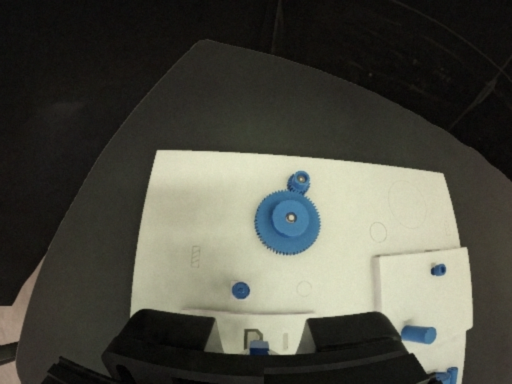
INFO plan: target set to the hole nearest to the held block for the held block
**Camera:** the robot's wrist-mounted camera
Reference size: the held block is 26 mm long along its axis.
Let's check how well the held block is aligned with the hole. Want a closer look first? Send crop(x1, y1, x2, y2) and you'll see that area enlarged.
crop(210, 284, 310, 384)
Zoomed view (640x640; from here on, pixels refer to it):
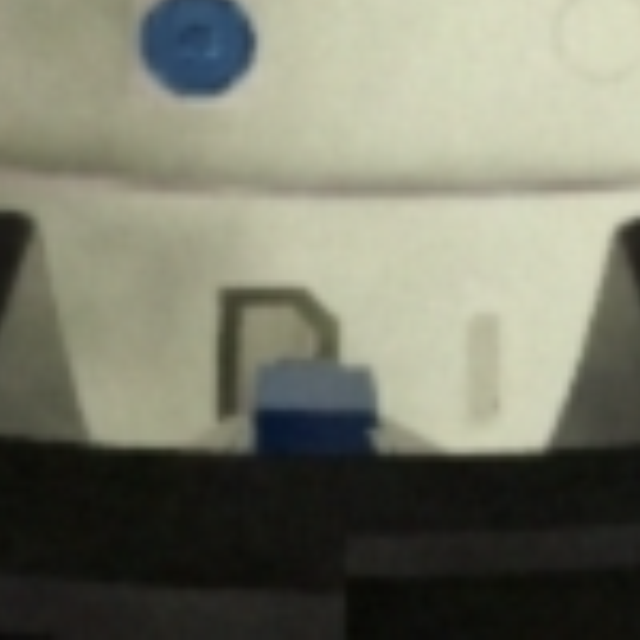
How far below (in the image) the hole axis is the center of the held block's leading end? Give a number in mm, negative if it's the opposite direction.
1.0
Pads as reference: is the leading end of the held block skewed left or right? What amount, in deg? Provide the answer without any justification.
0°
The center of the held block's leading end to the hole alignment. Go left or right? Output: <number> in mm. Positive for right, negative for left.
-2.1
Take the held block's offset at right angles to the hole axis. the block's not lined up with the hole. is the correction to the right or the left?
to the left
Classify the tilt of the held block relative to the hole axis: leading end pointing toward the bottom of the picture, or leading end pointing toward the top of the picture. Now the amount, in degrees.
4° up
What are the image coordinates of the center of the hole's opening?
(277, 371)
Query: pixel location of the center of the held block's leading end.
(310, 424)
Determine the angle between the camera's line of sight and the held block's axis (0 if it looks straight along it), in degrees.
19
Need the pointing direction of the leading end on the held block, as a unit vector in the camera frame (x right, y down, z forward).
[0.01, 0.34, 0.94]
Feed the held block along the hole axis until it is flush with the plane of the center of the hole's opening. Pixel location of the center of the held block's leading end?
(293, 378)
